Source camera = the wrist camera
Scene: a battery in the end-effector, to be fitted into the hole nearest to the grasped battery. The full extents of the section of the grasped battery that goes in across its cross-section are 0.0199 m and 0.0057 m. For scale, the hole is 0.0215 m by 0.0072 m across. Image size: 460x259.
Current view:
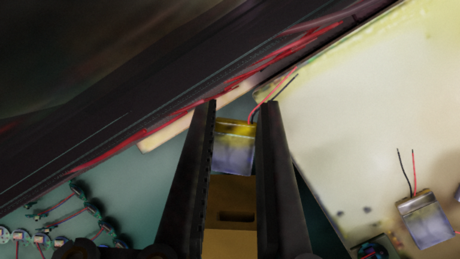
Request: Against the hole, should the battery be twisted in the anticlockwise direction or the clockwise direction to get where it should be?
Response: anticlockwise
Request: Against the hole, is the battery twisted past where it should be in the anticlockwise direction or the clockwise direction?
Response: clockwise
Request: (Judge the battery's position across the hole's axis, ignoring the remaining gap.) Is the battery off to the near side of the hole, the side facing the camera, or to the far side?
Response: far
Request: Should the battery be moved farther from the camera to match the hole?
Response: No
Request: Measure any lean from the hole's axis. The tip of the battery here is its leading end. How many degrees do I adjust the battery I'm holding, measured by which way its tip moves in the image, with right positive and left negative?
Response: 8°
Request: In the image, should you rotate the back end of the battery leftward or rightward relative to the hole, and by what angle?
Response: Leftward, 8°
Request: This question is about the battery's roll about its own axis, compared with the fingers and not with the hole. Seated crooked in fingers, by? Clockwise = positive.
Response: +7°
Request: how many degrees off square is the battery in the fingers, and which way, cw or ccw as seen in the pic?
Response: 7° cw
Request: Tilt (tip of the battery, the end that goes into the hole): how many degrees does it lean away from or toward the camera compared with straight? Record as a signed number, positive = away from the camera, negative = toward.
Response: -4°
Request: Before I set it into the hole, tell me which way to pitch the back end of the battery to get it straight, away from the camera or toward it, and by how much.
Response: Toward the camera by 4°
